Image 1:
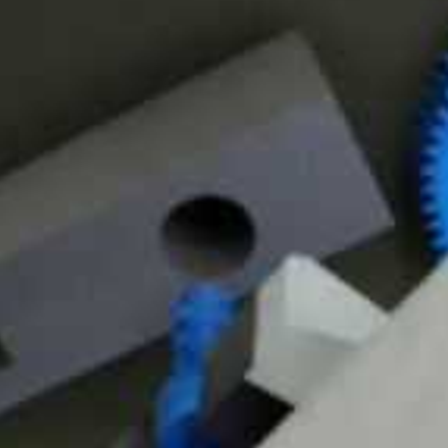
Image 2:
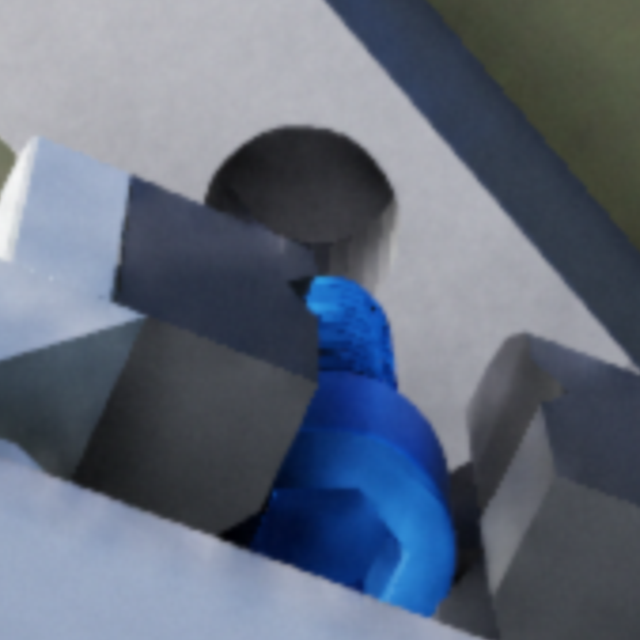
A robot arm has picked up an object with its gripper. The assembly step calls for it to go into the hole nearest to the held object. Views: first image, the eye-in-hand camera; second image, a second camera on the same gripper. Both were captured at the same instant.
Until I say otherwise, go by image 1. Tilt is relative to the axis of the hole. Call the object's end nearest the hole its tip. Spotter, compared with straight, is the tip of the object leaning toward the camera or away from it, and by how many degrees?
Toward the camera, 3°
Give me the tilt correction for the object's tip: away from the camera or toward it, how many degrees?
Away from the camera, 3°
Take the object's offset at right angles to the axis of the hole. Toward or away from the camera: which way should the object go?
Toward the camera
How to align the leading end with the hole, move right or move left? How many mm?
right, 1.7 mm
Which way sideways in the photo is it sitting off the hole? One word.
left
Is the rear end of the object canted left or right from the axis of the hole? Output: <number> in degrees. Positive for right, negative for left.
-2
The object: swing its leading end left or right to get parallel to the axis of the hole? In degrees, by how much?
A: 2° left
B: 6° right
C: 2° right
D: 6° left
A
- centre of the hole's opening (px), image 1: (207, 237)
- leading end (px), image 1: (205, 312)
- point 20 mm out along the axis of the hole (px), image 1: (219, 309)
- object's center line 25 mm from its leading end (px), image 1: (215, 436)
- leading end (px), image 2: (321, 339)
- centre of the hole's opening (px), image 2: (301, 226)
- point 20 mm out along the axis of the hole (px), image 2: (281, 336)
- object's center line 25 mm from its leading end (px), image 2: (325, 531)
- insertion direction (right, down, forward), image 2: [0.01, -0.15, 0.99]
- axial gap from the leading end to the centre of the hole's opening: 17.4 mm
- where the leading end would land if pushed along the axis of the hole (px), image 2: (334, 243)
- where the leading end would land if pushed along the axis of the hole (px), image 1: (196, 249)
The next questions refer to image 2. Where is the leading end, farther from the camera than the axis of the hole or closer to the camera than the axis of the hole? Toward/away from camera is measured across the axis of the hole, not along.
farther
